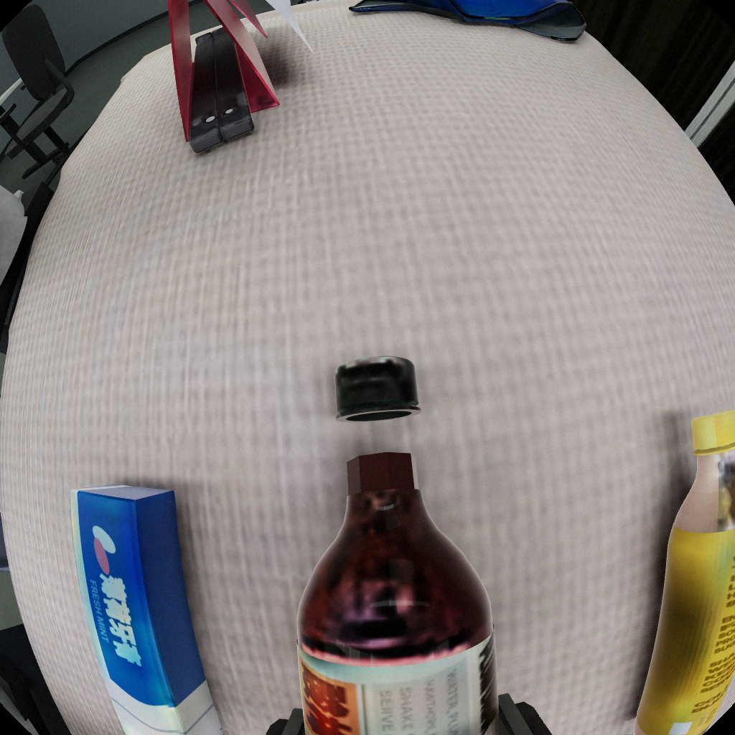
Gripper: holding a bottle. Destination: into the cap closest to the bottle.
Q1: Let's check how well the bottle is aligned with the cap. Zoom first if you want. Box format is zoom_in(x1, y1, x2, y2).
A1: zoom_in(170, 345, 560, 735)
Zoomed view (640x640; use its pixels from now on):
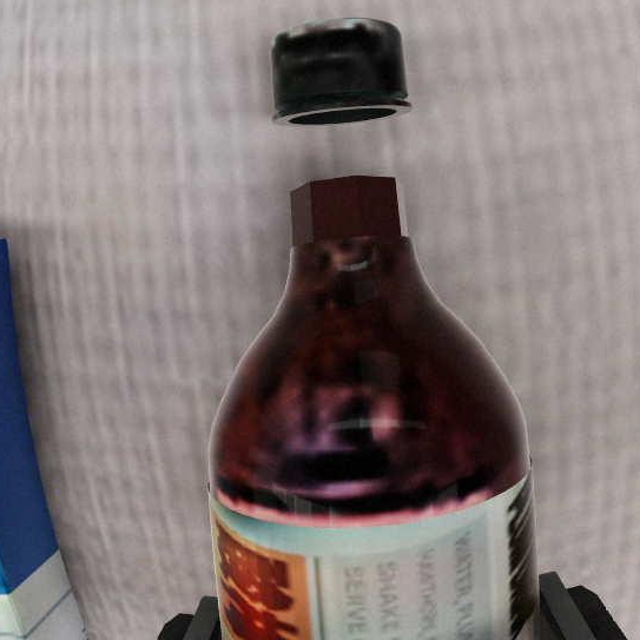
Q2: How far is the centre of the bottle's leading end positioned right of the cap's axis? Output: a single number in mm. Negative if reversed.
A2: -0.5
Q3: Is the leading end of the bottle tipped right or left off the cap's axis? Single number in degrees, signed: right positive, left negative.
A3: 0
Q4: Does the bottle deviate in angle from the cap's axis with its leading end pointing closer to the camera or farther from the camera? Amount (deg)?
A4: 14° farther
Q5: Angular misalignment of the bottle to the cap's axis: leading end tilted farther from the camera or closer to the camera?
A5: Farther
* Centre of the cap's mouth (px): (342, 117)
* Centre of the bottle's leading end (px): (347, 189)
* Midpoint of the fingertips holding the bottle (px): (381, 626)
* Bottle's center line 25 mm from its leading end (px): (356, 307)
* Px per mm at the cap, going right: 4.7
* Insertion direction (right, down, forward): [-0.09, -0.96, 0.26]
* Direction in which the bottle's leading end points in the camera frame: [-0.07, -0.87, 0.48]
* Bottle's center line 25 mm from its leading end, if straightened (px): (357, 304)
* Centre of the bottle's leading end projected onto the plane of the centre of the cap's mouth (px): (340, 118)
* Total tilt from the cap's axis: 14°
